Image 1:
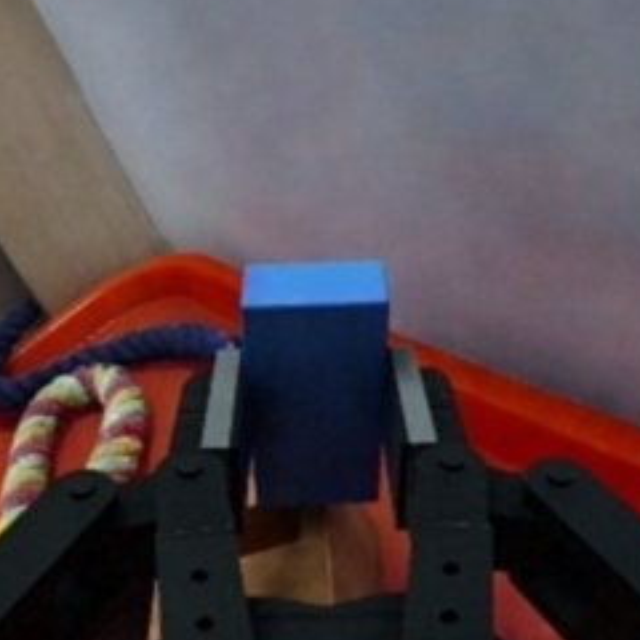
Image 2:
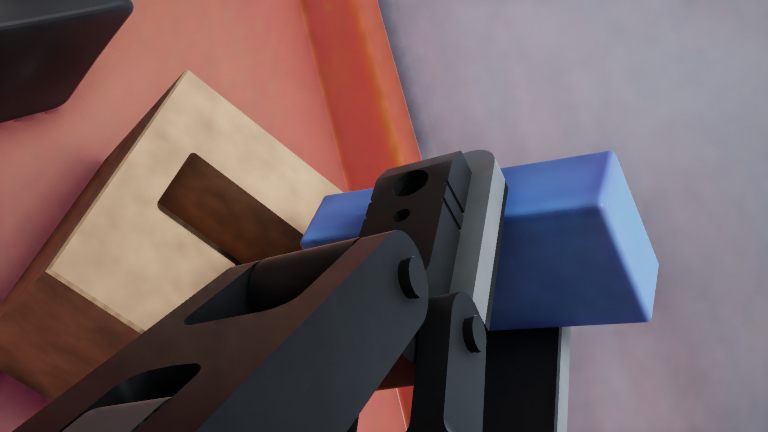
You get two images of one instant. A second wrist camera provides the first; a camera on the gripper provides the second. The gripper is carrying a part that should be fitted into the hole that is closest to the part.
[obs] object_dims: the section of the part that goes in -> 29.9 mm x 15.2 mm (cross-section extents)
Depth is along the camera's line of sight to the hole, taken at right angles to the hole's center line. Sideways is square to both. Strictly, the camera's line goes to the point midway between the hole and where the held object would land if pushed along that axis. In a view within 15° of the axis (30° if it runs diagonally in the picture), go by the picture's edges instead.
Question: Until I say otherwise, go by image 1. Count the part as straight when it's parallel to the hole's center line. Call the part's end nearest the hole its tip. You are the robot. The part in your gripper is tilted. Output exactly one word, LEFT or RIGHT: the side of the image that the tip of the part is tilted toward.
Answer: LEFT
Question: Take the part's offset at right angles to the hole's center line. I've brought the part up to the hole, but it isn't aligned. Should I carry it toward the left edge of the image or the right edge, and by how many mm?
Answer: The left edge, 22.2 mm
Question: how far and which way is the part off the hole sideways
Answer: 22.2 mm right
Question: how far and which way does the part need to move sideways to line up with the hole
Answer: 22.2 mm left
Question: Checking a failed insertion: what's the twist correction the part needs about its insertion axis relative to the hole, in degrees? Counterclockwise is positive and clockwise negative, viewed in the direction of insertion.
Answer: 2°
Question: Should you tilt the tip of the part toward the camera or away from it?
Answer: toward
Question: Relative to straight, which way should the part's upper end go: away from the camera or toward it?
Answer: Its upper end should go away from the camera.
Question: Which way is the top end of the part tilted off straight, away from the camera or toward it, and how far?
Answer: Toward the camera, 12 degrees
